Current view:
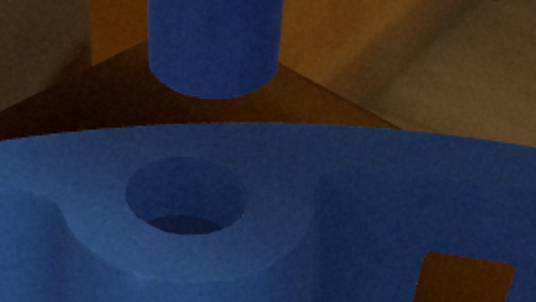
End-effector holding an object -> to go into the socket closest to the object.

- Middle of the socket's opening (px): (186, 194)
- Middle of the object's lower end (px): (213, 68)
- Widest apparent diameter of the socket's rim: 122 px
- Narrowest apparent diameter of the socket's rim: 77 px
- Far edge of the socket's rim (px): (189, 156)
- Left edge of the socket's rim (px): (125, 189)
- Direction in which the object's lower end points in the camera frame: [-0.02, 0.71, 0.70]
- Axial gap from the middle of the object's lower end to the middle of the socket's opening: 0.0213 m
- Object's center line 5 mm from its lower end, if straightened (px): (216, 36)
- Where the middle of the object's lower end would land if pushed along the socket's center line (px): (203, 189)
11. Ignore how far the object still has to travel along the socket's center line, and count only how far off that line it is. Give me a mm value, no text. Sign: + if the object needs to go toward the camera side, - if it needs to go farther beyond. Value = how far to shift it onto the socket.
1.3
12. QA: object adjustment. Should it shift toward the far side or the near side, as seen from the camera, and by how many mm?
Near side, 1.3 mm
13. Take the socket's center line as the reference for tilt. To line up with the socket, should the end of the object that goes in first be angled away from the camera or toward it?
away
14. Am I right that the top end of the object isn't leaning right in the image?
Yes
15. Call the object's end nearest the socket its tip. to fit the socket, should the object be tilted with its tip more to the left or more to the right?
left
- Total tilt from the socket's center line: 4°
